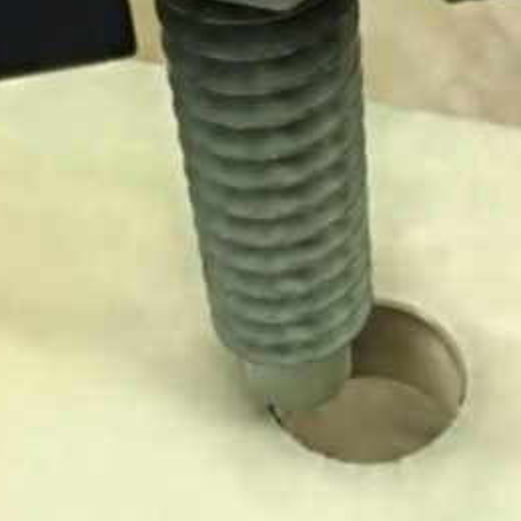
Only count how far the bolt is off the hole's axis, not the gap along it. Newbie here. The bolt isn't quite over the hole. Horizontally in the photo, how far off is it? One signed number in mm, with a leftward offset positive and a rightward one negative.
+5 mm
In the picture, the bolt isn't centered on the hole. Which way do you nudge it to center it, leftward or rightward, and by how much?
Rightward, 5 mm
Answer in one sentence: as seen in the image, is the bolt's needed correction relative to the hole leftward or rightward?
Its needed correction is rightward.
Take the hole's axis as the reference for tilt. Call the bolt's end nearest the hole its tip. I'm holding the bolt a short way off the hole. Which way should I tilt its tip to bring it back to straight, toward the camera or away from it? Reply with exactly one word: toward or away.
away
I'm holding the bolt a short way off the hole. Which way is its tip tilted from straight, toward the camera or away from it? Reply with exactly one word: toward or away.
toward
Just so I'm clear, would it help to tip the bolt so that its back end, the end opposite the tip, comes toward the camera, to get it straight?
Yes
